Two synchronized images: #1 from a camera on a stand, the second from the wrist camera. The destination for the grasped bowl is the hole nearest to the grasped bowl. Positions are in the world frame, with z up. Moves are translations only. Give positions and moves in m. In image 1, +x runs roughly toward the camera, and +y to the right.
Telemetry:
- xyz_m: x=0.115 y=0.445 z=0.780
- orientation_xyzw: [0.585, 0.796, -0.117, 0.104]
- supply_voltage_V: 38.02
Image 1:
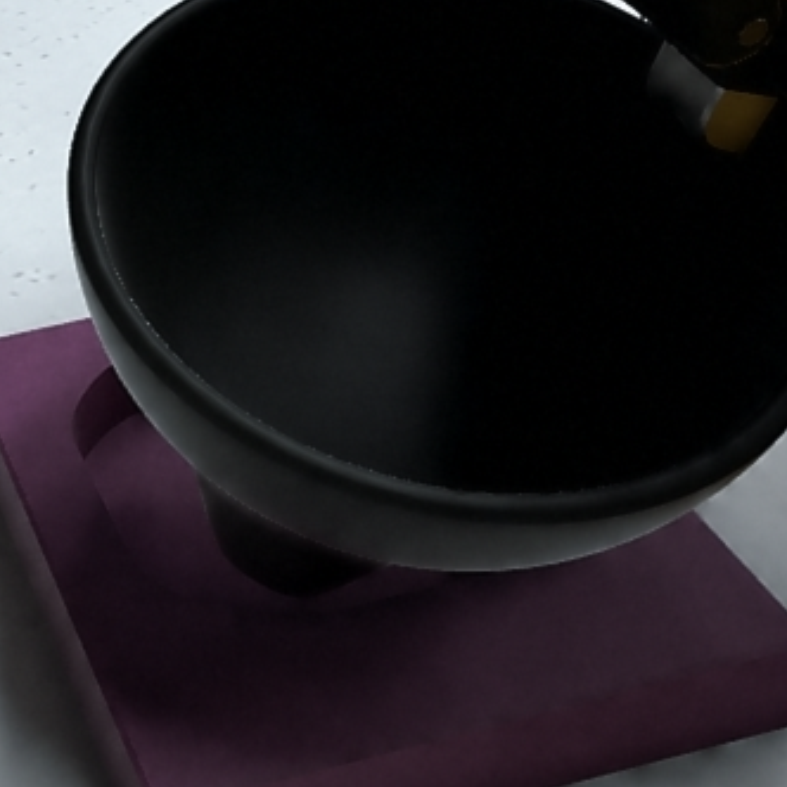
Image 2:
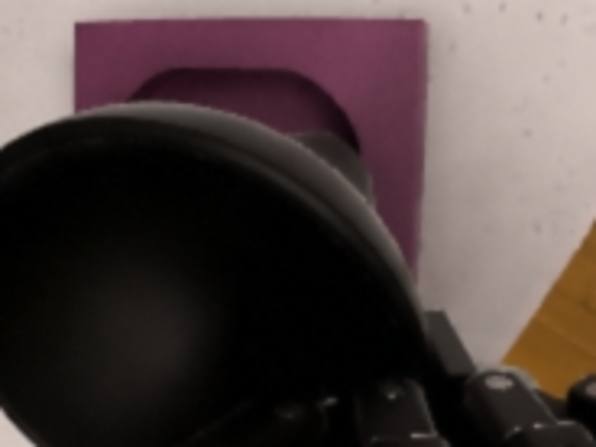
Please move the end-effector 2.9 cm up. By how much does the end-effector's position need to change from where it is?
x=0.000 y=0.000 z=0.029
